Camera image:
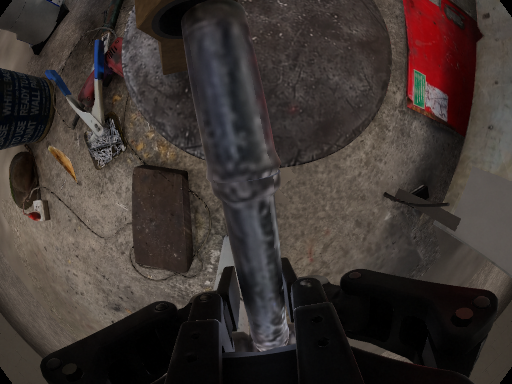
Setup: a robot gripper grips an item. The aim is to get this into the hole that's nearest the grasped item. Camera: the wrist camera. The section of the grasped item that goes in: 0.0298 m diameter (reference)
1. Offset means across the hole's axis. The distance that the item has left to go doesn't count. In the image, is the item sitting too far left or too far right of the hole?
Right
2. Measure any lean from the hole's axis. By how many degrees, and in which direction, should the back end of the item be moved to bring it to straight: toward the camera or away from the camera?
2°, away from the camera
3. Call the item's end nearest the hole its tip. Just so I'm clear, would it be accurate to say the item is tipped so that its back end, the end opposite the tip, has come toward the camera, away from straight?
Yes
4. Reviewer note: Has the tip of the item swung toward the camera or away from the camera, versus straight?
The tip has swung 2° away from the camera.
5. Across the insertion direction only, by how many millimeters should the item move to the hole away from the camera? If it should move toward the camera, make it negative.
-1.7 mm
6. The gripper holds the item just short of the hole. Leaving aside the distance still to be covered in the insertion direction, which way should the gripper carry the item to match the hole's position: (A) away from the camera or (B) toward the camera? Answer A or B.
B
